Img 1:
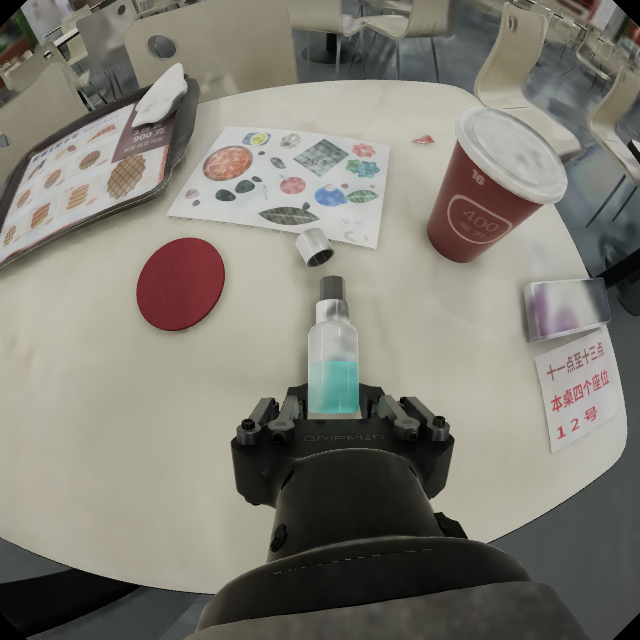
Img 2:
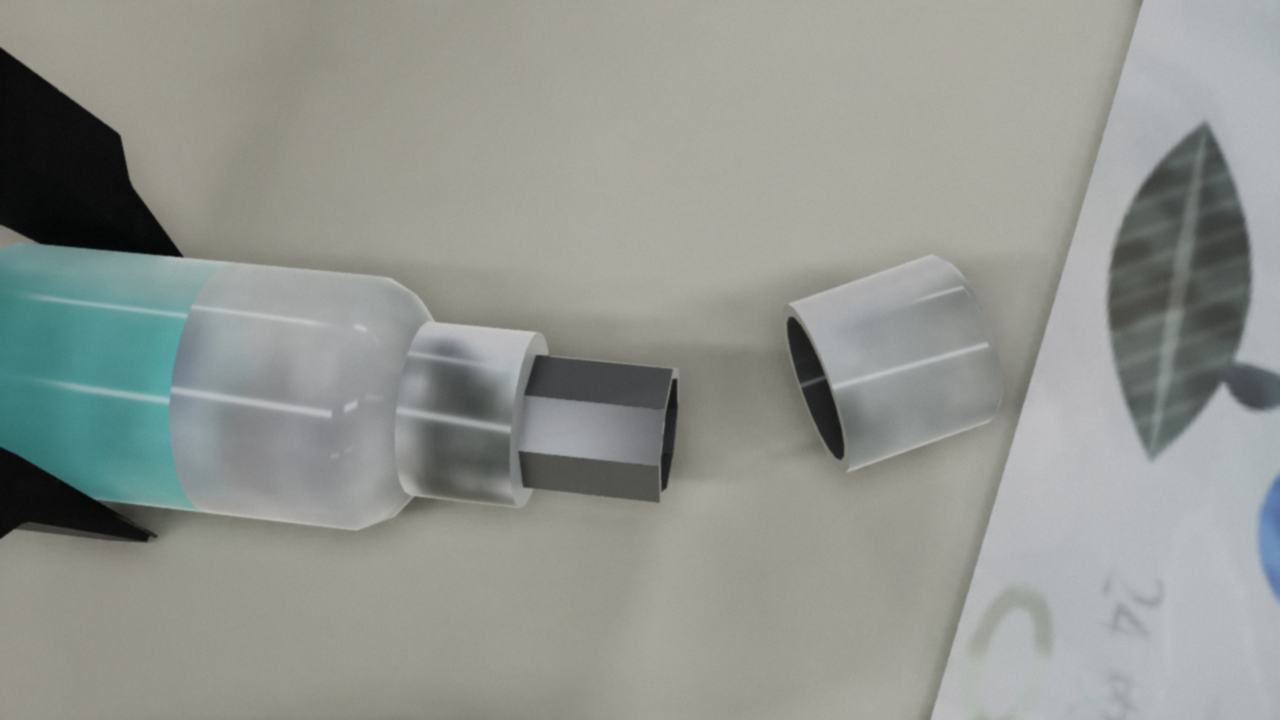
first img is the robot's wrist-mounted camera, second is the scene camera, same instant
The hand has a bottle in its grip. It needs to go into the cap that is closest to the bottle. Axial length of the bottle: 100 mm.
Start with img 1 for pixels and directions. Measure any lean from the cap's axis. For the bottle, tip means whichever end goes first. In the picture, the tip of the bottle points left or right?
right
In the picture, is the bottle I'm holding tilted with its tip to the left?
No
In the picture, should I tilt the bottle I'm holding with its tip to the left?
Yes
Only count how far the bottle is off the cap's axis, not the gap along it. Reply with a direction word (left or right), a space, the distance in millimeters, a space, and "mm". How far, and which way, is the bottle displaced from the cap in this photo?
left 1 mm
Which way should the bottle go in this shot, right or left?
It should go right.
